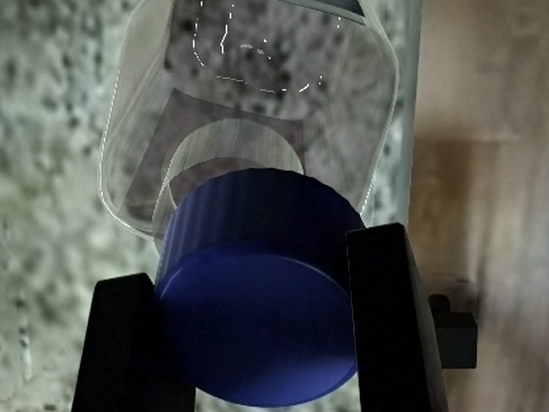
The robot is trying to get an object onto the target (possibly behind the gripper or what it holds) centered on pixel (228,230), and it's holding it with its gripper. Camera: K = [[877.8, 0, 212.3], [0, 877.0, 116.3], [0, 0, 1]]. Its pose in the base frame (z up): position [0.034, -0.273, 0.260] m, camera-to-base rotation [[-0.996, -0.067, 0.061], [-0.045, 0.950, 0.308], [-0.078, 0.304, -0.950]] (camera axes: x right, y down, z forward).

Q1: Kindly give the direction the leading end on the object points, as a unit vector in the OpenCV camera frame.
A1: [0.10, -0.49, 0.86]
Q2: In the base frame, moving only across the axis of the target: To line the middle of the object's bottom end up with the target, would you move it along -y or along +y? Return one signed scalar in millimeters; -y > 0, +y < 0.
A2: -3
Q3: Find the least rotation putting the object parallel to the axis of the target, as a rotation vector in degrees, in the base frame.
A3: [12, -1, 0]
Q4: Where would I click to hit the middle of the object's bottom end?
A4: (266,254)
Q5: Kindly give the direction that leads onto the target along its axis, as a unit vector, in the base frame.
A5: [0.00, 0.00, -1.00]
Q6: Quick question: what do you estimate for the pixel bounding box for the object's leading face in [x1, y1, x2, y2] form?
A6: [163, 167, 371, 332]
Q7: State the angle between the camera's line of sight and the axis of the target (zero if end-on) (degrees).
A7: 25
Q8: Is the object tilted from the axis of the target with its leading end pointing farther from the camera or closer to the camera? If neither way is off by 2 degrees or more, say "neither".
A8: Closer
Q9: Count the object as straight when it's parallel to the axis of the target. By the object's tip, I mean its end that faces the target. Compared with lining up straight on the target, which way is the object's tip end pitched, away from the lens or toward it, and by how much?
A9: Toward the lens, 12°
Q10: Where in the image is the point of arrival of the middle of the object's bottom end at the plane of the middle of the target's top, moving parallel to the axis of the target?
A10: (268,216)
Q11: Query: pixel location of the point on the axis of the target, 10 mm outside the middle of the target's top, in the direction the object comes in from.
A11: (224,257)
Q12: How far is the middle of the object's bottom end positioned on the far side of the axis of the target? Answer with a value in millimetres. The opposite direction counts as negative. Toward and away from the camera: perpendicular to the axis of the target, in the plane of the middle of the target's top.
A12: -3
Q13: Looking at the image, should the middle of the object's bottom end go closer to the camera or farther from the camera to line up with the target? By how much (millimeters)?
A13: 3 mm farther
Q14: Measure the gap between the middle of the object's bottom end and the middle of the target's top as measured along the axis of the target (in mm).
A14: 14
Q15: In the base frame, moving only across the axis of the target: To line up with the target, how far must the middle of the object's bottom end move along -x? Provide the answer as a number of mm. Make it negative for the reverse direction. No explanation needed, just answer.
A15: -6
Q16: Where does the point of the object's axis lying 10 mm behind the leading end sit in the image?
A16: (263,299)
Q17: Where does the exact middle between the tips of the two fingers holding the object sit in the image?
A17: (263,299)
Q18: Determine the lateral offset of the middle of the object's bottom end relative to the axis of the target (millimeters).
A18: 7
